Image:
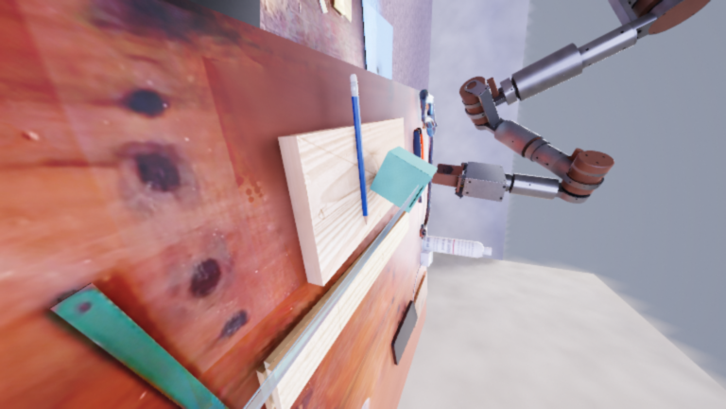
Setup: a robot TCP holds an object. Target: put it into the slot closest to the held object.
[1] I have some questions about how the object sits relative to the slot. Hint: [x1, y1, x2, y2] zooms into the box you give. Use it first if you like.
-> [350, 160, 450, 260]
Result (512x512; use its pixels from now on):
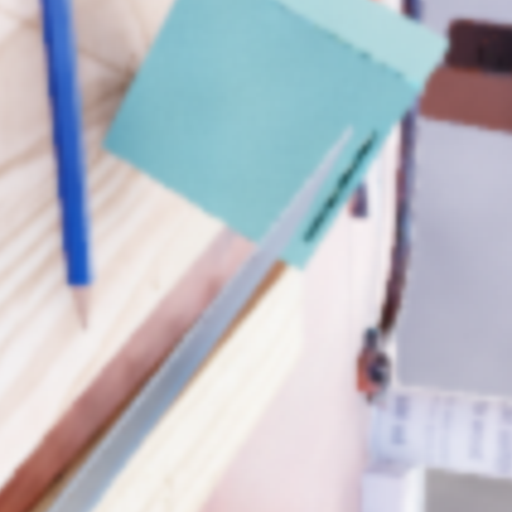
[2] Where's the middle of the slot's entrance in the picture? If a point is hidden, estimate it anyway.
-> (338, 189)
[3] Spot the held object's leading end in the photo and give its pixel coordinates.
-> (319, 183)
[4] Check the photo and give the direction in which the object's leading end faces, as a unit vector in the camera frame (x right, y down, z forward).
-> [0.41, -0.34, 0.84]
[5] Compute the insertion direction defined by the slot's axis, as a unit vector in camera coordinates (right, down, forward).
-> [0.41, -0.35, 0.84]
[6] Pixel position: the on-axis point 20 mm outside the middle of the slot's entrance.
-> (319, 218)
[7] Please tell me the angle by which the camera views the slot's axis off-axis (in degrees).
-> 23 deg
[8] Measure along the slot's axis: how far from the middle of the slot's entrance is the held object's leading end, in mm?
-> Hard to tell from this far: about 0 to 30 mm. A closer look would settle it.
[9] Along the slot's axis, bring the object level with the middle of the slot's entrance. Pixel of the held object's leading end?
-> (323, 178)
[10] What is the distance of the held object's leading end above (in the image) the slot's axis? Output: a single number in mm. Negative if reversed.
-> +2
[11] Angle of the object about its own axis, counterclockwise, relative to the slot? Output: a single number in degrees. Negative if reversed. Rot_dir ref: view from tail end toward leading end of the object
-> +2
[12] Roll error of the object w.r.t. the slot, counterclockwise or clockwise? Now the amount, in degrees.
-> Counterclockwise, 2 deg
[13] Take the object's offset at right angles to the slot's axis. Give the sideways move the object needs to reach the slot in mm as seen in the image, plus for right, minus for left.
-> +4 mm
